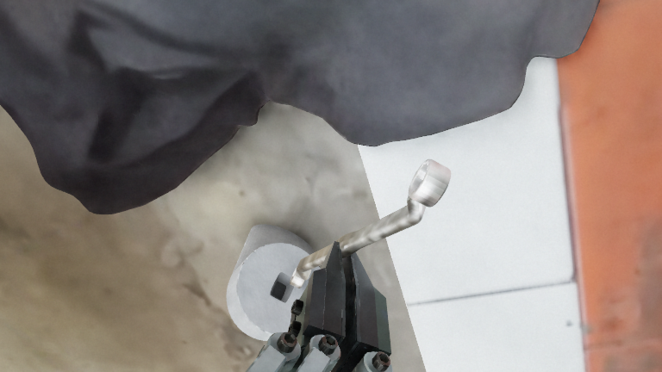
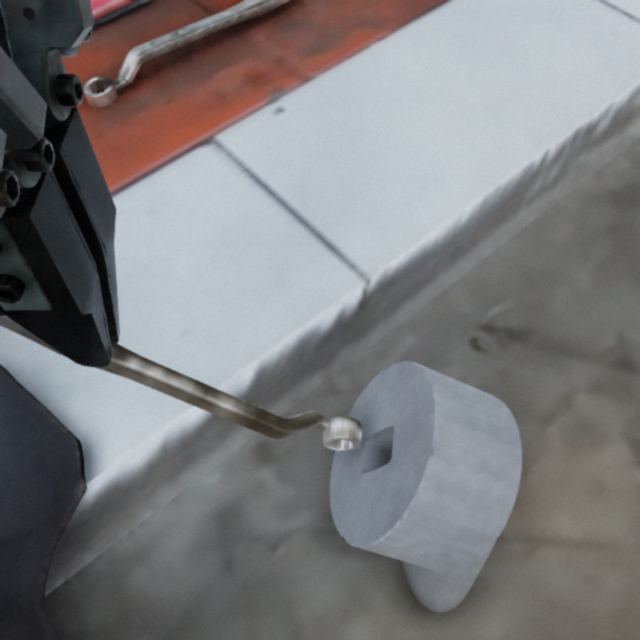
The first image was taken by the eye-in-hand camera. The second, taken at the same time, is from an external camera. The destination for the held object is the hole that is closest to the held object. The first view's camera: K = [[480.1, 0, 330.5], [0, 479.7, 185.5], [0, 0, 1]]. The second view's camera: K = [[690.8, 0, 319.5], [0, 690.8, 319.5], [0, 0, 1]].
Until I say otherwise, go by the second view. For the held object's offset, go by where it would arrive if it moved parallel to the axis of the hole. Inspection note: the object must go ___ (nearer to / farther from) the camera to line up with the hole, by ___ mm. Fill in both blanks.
Nearer to, 8 mm
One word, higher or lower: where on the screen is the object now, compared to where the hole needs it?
higher
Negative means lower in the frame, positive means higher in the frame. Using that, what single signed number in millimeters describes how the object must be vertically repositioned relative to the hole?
-1 mm
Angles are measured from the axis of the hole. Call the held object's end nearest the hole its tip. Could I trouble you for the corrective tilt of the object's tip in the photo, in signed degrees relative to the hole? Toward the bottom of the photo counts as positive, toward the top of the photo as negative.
-2°
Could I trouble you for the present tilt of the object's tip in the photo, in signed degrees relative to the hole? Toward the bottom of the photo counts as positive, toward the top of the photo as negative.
+2°
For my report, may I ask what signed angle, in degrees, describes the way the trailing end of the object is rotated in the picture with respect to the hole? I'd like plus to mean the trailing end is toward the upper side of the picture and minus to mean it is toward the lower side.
+2°
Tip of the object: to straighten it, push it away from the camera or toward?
Toward
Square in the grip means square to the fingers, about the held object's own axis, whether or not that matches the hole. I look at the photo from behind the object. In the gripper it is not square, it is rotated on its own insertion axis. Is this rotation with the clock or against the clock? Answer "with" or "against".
with
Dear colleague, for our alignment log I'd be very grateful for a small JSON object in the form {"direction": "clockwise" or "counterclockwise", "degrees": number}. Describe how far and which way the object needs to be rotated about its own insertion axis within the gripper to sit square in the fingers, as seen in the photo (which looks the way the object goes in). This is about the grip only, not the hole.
{"direction": "counterclockwise", "degrees": 6}
